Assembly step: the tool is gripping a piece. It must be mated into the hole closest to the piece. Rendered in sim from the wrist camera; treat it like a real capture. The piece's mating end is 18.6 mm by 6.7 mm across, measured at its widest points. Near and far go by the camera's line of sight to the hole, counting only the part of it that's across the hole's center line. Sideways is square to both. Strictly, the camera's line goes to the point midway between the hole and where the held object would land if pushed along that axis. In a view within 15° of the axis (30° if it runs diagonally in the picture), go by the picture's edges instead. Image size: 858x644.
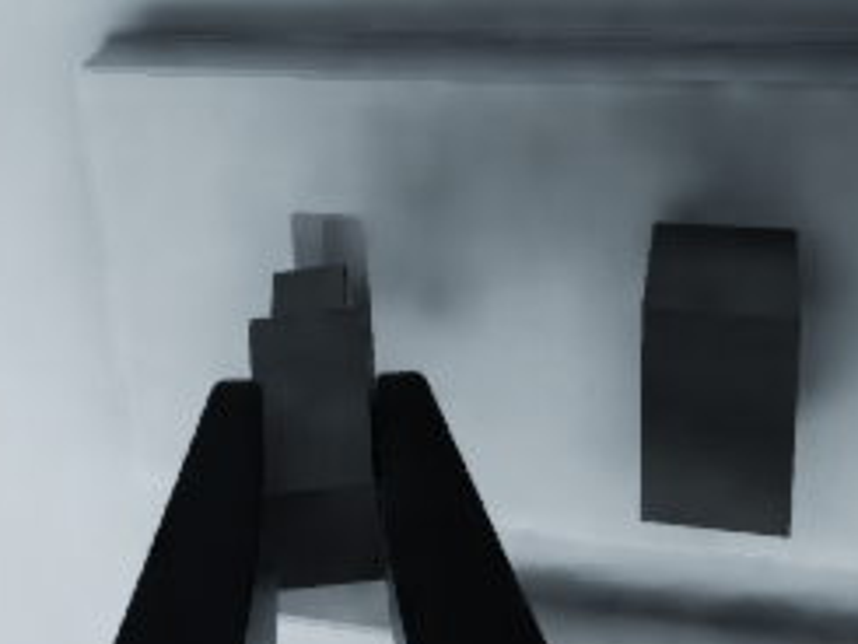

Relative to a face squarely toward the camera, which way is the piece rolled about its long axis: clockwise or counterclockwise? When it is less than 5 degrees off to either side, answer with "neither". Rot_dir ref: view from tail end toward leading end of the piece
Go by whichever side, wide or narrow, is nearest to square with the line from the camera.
counterclockwise
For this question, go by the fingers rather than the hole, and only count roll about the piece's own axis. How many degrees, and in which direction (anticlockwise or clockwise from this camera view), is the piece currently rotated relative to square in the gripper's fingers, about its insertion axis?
6°, anticlockwise
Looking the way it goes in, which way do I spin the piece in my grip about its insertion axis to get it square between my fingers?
Clockwise
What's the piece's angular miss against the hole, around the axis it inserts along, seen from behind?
5 degrees counterclockwise
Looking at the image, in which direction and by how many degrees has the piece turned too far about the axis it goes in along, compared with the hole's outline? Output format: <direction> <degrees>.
counterclockwise 5
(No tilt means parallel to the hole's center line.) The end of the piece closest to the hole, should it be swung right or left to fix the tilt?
It should be swung right.
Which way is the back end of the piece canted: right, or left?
It's canted right.
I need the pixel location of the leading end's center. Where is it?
(325, 351)
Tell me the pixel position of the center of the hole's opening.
(333, 302)
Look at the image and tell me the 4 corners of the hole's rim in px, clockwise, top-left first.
(289, 211), (364, 215), (376, 389), (304, 383)
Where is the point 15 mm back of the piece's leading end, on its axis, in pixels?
(325, 452)
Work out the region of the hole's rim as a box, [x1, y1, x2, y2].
[289, 211, 376, 389]
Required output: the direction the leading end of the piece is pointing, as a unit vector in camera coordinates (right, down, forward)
[0.05, -0.43, 0.90]
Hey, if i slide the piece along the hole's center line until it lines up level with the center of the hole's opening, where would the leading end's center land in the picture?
(349, 301)
